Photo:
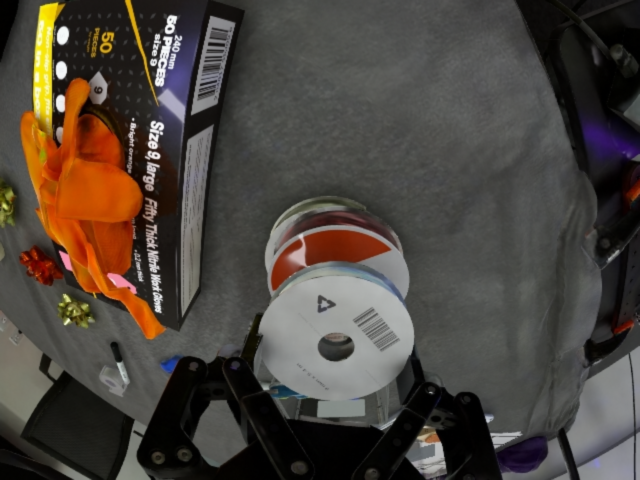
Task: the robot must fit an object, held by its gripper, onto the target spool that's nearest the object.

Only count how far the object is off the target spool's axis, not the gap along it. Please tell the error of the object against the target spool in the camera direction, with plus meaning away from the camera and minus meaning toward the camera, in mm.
-6.3 mm
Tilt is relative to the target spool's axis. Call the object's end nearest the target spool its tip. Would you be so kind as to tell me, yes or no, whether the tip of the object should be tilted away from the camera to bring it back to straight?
No
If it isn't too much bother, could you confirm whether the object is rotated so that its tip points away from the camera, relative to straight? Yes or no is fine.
Yes
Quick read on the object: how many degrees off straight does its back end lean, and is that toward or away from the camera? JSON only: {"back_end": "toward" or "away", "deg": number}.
{"back_end": "toward", "deg": 16.3}
